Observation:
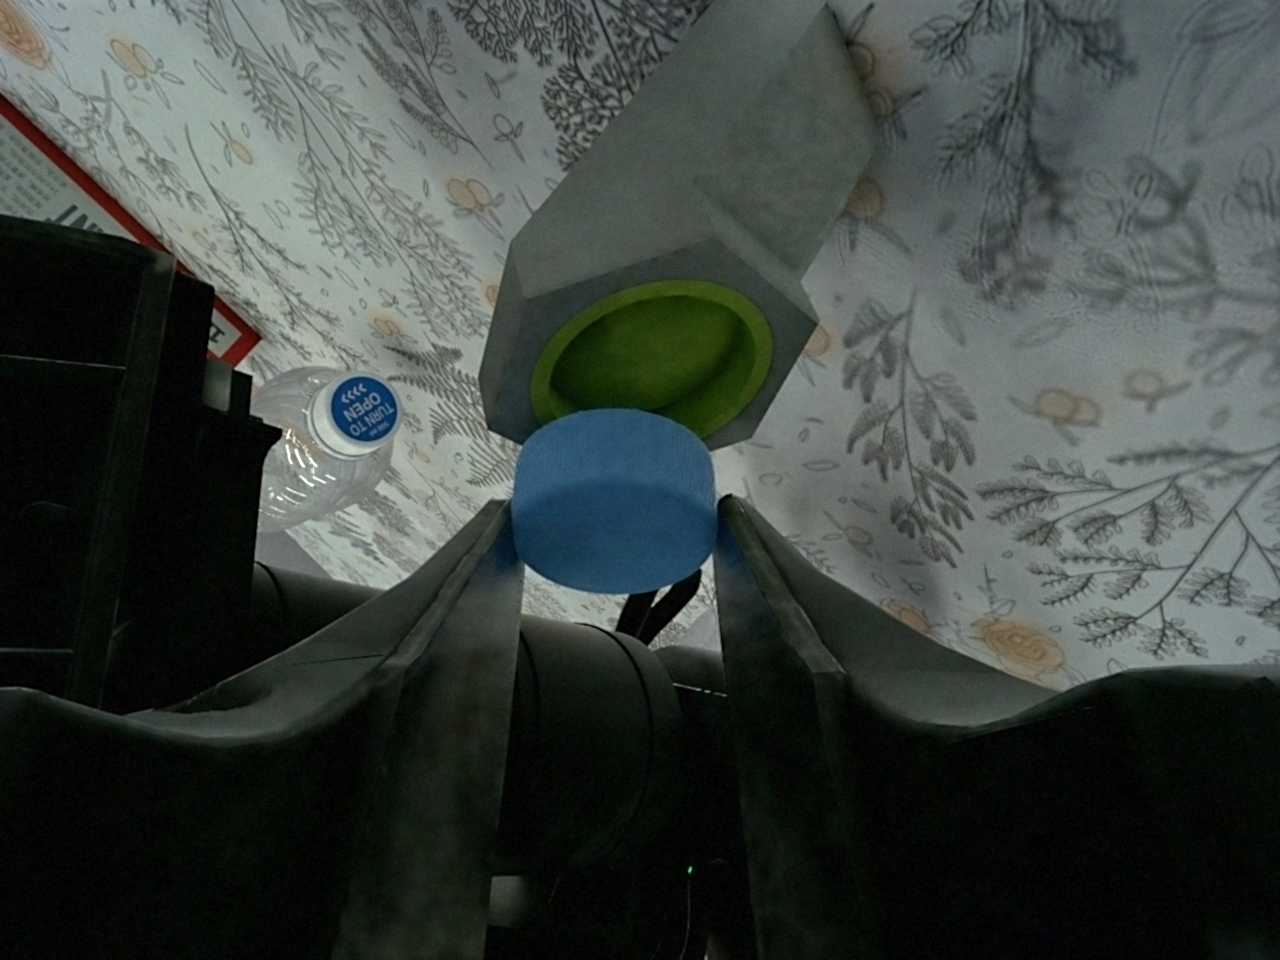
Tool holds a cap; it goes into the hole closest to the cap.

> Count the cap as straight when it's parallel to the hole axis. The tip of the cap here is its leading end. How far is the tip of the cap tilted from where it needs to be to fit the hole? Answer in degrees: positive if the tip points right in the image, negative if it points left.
+12.9°
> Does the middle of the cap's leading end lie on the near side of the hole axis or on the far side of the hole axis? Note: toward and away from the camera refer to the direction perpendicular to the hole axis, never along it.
Far side
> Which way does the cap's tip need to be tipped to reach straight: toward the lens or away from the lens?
Toward the lens, by 3.6°.
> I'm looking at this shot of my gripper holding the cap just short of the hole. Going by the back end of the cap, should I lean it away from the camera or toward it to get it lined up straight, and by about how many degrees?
Away from the camera, 3.6°
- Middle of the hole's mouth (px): [653, 378]
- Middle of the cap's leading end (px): [615, 473]
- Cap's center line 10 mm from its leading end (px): [614, 523]
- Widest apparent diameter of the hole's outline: 213 px
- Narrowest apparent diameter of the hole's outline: 143 px
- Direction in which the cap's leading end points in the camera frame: [0.00, -0.79, 0.62]
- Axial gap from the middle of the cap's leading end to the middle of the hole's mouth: 11.5 mm
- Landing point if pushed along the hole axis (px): [600, 421]
